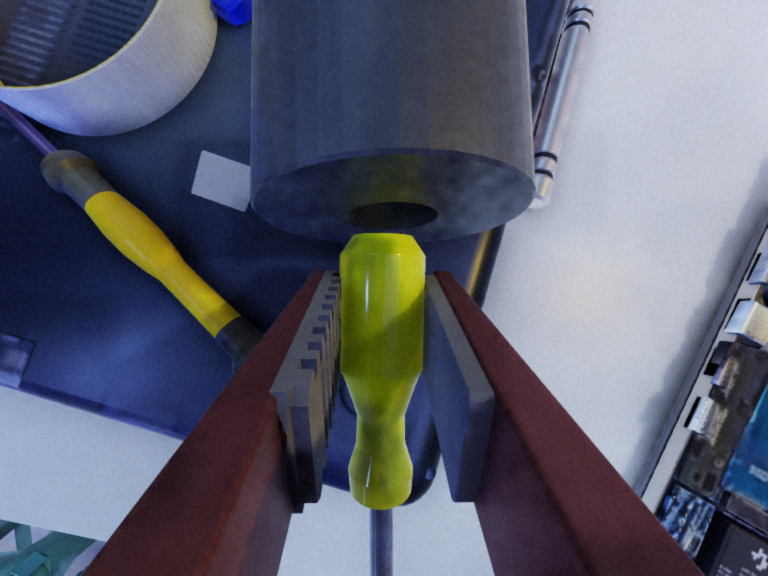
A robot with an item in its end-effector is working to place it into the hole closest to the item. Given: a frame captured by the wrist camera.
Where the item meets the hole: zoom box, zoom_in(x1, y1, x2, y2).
zoom_in(170, 116, 630, 576)
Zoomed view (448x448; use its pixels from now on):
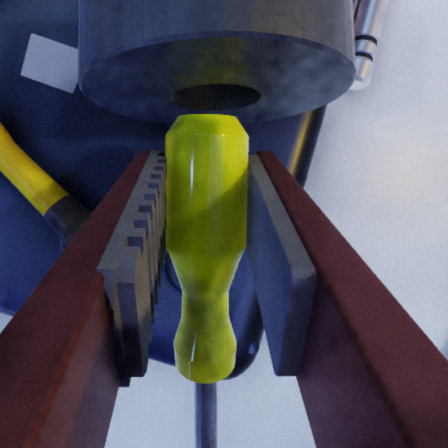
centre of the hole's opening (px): (215, 99)
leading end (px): (207, 116)
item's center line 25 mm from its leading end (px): (206, 225)
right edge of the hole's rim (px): (260, 98)
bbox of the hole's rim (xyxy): [170, 83, 261, 110]
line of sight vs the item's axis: 83.6°
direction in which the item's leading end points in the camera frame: [0.01, -1.00, -0.05]
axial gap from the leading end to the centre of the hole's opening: 5 mm
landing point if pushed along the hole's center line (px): (206, 96)
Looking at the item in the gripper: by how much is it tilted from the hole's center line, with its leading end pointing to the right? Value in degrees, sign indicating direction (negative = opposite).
1.5
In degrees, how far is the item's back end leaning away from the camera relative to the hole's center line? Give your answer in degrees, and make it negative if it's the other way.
7.1
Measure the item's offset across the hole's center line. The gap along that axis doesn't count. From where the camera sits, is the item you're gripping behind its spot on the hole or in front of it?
In front
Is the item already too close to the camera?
Yes
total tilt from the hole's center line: 7.2°
